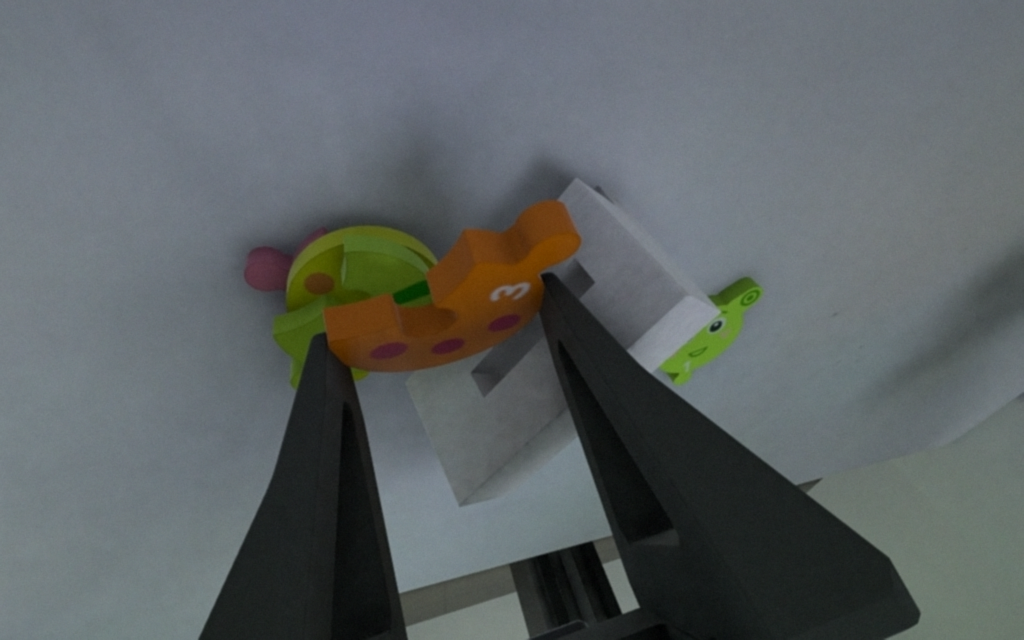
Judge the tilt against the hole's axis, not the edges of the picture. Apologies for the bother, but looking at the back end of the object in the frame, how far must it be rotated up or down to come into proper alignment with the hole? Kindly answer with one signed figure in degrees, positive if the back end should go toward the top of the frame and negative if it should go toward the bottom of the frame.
-3°

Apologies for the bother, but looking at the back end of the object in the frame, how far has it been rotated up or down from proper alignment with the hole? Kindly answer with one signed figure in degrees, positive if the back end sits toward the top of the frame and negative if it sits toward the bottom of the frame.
+3°

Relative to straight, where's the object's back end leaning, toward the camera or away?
It's leaning toward the camera.

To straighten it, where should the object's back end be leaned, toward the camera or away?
It should be leaned away from the camera.

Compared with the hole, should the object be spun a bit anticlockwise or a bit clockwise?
anticlockwise
